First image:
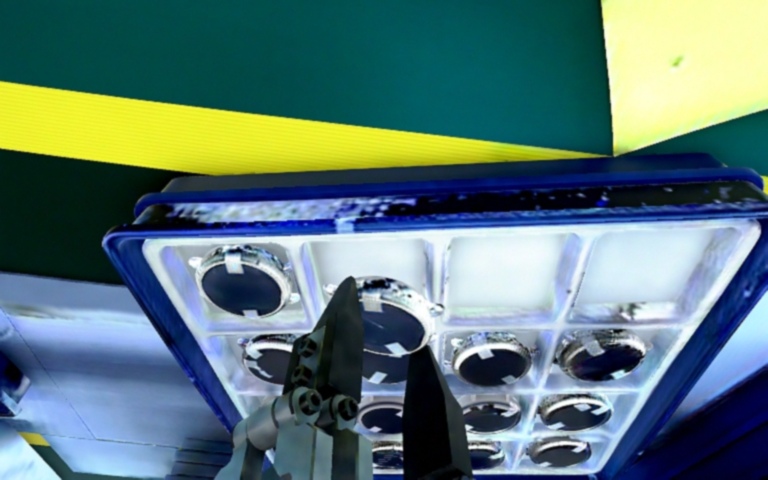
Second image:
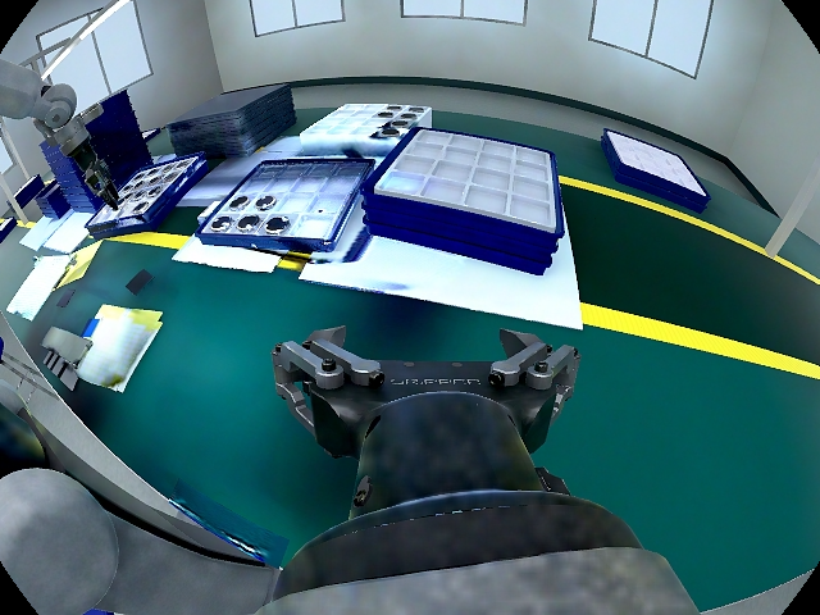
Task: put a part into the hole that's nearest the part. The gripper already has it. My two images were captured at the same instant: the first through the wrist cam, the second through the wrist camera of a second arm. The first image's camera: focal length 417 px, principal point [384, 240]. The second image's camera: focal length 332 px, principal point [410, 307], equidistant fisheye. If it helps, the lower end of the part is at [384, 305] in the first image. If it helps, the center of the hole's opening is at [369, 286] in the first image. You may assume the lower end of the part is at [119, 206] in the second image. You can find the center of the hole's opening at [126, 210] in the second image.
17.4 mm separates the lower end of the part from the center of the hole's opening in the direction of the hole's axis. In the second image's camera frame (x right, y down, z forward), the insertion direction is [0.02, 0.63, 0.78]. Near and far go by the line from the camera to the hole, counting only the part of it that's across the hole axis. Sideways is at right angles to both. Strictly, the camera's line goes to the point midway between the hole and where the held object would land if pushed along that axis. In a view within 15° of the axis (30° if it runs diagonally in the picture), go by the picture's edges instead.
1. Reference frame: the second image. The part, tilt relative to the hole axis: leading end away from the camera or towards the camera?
Away
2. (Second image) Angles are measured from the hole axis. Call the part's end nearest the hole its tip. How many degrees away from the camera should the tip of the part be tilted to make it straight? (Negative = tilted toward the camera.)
-5°
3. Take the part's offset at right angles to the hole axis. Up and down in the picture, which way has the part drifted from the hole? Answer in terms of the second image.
Down
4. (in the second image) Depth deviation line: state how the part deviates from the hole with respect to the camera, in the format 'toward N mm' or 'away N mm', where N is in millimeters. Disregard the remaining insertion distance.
away 3 mm
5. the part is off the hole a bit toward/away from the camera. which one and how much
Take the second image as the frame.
away, 3 mm
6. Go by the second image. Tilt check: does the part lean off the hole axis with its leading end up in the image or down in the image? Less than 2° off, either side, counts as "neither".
Down
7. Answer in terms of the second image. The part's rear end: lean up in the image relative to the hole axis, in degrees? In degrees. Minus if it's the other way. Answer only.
8
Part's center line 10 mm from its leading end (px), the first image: [379, 324]
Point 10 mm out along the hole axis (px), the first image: [368, 302]
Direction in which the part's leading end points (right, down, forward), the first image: [0.19, -0.69, 0.69]
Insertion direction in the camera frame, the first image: [0.04, -0.66, 0.75]
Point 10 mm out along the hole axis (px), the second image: [124, 207]
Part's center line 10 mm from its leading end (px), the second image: [118, 203]
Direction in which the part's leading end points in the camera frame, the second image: [-0.14, 0.66, 0.74]
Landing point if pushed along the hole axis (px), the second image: [122, 212]
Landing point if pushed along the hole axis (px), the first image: [385, 276]
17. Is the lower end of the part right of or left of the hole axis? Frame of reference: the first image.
Right
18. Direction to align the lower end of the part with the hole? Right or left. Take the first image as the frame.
Left
